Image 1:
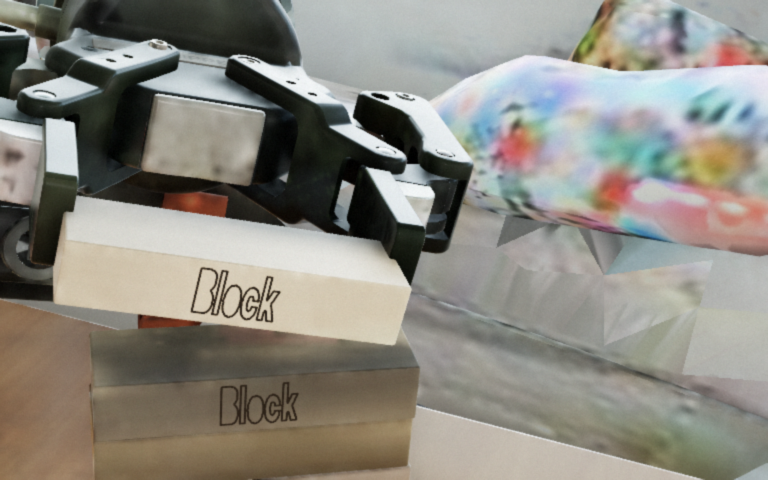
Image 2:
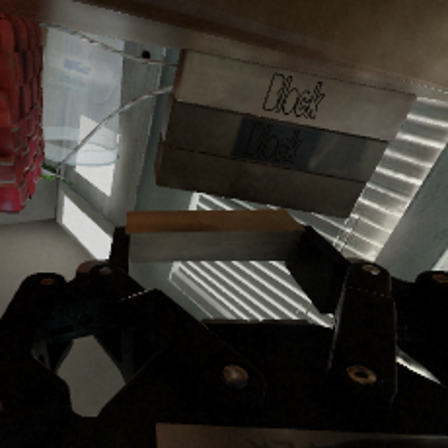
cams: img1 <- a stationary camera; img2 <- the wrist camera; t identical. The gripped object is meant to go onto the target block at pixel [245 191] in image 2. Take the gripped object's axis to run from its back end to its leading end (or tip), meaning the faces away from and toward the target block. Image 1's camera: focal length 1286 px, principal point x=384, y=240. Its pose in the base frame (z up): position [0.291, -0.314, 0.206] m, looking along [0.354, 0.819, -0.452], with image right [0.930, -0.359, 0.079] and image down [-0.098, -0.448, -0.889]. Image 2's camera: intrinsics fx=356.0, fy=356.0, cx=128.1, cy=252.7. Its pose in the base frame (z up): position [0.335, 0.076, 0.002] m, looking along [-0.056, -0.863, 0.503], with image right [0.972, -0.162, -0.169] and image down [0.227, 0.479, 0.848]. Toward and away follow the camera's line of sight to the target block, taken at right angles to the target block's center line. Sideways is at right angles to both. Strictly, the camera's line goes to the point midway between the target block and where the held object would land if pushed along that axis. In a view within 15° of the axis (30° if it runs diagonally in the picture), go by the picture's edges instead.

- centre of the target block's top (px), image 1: x=254, y=348
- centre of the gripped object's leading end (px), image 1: x=224, y=300
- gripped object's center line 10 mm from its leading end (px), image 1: x=234, y=260
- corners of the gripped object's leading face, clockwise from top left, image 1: x=52, y=252, x=370, y=295, x=395, y=346, x=53, y=304
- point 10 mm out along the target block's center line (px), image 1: x=255, y=311
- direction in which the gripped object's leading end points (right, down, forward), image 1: [-0.26, 0.89, 0.37]
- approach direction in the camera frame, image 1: [-0.08, 0.89, 0.45]
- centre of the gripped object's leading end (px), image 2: x=209, y=219
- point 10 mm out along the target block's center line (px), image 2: x=237, y=213
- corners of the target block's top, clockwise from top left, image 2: x=152, y=166, x=320, y=196, x=349, y=220, x=154, y=186
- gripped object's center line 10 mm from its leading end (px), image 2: x=208, y=240
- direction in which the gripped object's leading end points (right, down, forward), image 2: [-0.02, -0.88, -0.47]
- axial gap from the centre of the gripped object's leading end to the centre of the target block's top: 17.6 mm
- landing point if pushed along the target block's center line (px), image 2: x=221, y=182
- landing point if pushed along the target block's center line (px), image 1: x=222, y=367

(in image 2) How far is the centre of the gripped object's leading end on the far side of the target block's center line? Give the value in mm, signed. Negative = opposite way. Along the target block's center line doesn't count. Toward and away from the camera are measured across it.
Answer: 4.1

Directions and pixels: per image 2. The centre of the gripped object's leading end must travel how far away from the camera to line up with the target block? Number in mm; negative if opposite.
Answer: -4.1

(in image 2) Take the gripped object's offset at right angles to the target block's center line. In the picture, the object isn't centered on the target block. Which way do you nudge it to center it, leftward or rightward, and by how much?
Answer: Rightward, 10.1 mm

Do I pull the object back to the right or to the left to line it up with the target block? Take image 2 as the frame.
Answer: right

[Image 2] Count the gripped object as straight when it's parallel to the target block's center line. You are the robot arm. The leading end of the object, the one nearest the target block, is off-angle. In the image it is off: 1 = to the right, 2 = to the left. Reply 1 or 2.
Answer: 2

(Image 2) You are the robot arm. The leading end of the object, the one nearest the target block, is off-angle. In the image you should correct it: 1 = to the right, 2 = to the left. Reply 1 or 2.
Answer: 1

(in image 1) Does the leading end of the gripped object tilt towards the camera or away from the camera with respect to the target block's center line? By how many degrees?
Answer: towards, 4 deg

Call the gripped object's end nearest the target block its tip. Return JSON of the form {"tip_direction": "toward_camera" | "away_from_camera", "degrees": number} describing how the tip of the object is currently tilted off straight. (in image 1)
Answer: {"tip_direction": "toward_camera", "degrees": 4}
